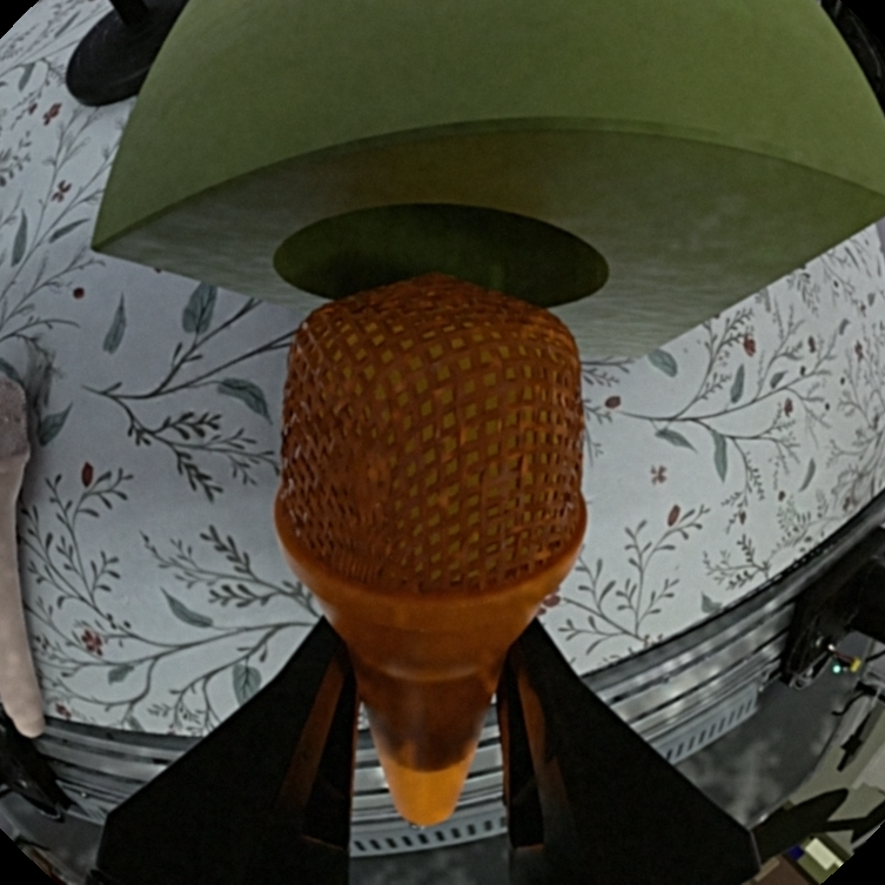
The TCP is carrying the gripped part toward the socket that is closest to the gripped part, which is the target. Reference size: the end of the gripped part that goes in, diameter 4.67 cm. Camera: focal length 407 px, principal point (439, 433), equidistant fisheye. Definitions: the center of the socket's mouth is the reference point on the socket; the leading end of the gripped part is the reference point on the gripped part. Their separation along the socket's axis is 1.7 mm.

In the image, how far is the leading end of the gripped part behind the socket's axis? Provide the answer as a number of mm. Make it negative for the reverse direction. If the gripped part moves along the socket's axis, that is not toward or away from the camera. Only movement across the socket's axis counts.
-8.6

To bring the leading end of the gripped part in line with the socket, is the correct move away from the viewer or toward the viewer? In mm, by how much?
Away, 8.6 mm

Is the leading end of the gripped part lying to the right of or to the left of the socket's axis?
Left

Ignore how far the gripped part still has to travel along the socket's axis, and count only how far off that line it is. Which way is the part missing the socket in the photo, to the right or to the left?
It's missing it to the left.

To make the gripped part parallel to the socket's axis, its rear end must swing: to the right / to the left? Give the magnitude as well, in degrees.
Left, 0.5 degrees

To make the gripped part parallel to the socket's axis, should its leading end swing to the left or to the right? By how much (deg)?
Right, 0.5 degrees

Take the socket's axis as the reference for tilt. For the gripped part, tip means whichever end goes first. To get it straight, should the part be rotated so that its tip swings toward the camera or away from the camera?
Away from the camera

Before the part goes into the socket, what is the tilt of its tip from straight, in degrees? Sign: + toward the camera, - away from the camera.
+20.2°

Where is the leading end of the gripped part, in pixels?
(436, 271)

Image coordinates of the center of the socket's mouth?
(440, 278)

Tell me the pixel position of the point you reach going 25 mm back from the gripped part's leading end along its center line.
(431, 443)

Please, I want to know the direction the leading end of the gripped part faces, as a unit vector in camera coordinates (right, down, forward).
[0.03, -0.91, -0.42]

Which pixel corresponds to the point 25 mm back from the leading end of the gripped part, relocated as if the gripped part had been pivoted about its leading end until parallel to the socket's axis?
(429, 461)

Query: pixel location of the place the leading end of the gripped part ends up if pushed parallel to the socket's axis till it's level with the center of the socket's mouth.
(436, 260)

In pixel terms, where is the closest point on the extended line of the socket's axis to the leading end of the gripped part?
(440, 289)
